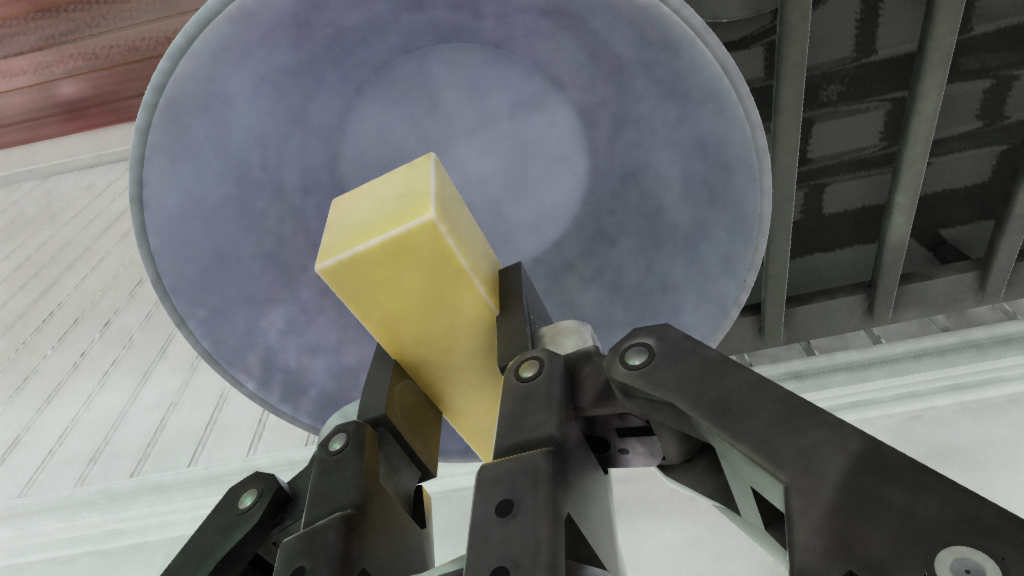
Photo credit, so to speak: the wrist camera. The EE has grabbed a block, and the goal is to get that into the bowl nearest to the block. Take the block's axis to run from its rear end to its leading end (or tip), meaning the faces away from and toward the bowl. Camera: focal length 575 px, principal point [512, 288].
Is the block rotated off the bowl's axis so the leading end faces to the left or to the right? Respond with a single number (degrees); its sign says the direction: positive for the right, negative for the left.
-3
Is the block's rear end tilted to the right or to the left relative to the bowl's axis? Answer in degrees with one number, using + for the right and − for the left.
3
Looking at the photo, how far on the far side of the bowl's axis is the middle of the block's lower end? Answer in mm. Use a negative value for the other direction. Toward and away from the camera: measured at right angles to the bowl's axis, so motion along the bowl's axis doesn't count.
0
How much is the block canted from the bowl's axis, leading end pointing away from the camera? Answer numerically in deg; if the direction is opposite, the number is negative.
-1
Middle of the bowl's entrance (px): [465, 273]
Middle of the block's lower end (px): [464, 296]
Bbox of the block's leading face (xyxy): [330, 148, 564, 399]
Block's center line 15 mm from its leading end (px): [467, 335]
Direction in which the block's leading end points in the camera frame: [-0.11, -0.63, 0.77]
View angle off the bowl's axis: 36 deg
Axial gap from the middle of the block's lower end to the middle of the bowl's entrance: 10 mm
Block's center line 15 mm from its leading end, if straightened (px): [463, 334]
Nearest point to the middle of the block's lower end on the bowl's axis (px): [464, 295]
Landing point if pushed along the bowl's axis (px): [464, 274]
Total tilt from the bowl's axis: 4 deg
